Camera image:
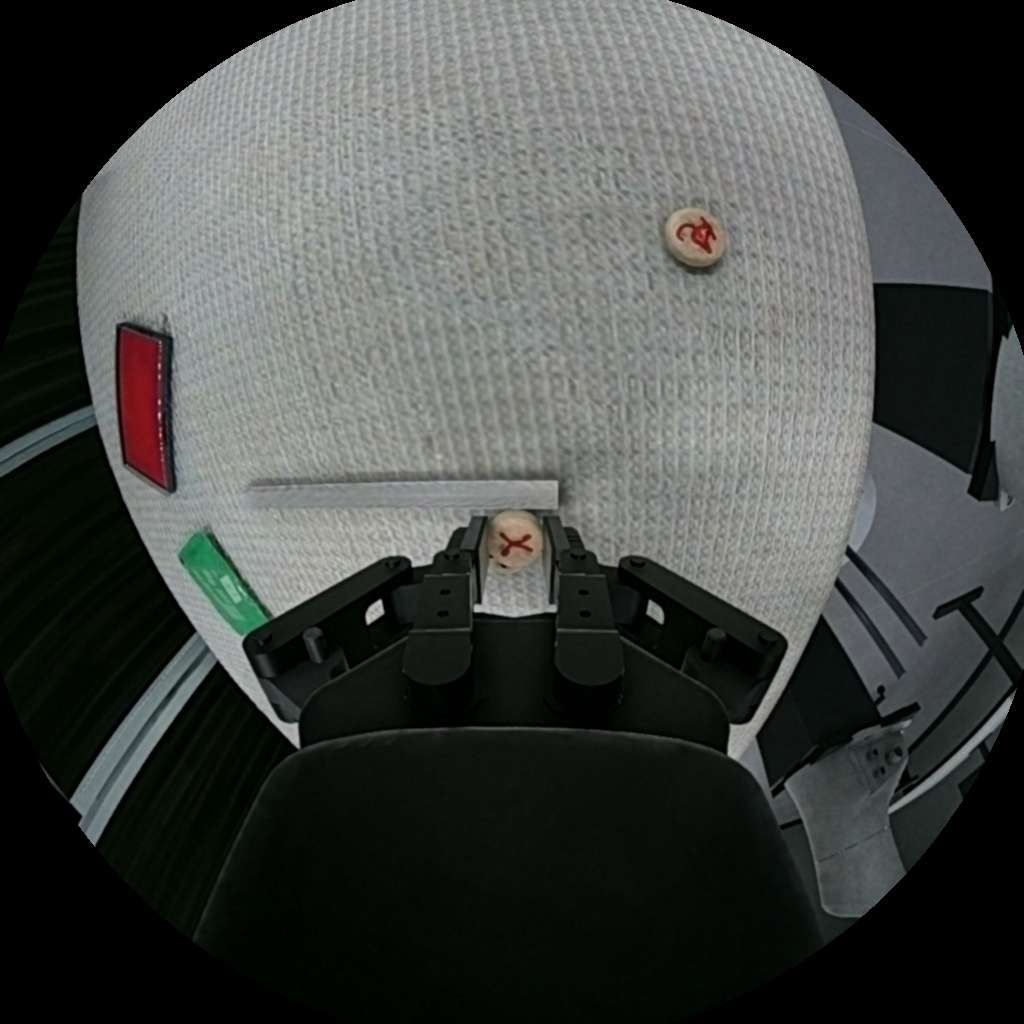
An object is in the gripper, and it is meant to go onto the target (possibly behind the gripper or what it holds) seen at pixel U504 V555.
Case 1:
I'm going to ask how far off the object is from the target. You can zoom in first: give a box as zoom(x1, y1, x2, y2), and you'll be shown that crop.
zoom(430, 420, 600, 590)
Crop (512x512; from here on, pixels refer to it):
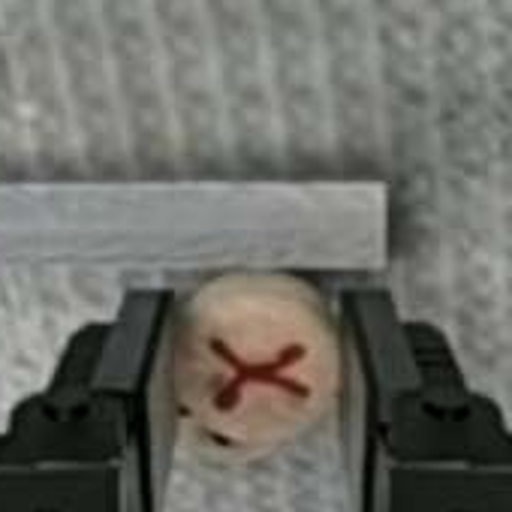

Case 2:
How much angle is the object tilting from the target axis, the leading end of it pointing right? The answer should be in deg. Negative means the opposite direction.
-5

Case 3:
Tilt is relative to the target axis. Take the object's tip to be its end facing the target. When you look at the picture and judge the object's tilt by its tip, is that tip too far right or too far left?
The tip is too far left.

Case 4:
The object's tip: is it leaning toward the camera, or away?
away

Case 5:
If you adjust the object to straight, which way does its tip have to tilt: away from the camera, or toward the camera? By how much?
Toward the camera, 6 degrees

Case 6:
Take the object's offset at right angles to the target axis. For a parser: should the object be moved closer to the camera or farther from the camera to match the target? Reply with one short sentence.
It should be moved farther from the camera.

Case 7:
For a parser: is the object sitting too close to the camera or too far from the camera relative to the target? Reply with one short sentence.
It is too close to the camera.
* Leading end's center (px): (258, 338)
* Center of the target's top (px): (223, 406)
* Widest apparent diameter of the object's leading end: 160 px
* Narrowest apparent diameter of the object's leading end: 143 px
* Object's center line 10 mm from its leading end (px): (257, 370)
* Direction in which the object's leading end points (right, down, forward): [0.01, -0.39, 0.92]
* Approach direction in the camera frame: [0.12, -0.46, 0.88]
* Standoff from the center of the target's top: 4.7 mm
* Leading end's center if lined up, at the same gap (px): (219, 423)
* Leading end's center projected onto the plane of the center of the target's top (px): (261, 323)
